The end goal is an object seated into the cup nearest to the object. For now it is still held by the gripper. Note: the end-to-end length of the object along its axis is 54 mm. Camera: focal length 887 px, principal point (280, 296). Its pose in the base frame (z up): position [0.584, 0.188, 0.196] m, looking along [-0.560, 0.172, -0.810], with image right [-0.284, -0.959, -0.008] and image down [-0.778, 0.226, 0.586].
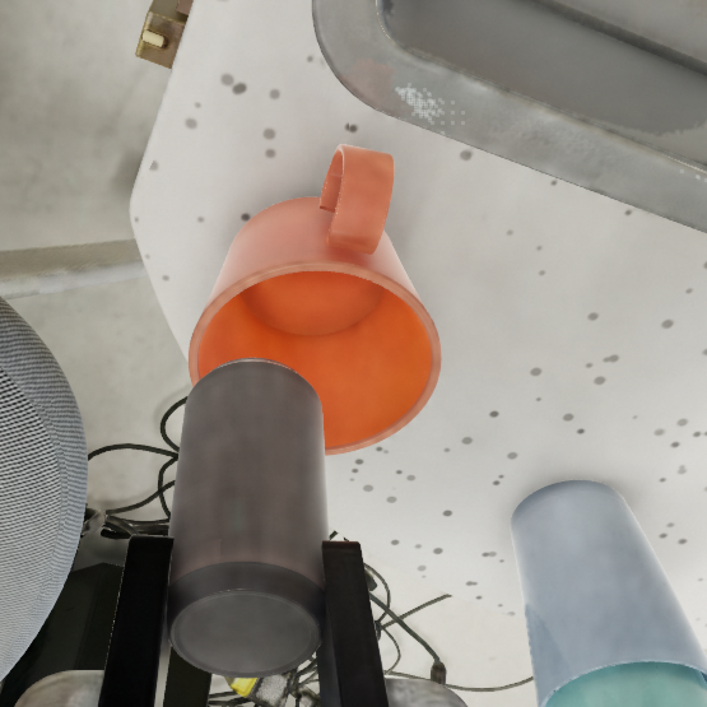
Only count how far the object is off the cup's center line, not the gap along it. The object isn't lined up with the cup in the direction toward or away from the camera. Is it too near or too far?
Too near

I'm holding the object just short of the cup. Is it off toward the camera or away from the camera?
It's off toward the camera.

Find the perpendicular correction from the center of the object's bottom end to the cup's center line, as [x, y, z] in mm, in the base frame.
[-12.0, -10.1, 0.0]

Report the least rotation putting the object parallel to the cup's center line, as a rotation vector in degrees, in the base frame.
[0, 0, 0]

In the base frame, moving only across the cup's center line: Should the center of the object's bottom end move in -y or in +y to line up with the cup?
-y

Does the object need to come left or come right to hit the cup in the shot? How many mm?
Right, 13.0 mm

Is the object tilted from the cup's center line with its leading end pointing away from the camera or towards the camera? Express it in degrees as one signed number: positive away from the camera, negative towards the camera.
0.1

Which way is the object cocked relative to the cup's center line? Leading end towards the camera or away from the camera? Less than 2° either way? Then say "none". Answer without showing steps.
none

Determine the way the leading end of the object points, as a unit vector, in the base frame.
[0.00, 0.00, -1.00]

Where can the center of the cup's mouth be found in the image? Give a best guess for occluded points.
(314, 368)

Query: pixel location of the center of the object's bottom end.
(254, 401)

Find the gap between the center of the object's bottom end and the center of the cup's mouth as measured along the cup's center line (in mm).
20.8

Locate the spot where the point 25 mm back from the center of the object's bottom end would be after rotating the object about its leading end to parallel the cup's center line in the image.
(250, 495)

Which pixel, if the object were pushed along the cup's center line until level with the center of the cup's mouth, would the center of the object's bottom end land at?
(257, 338)
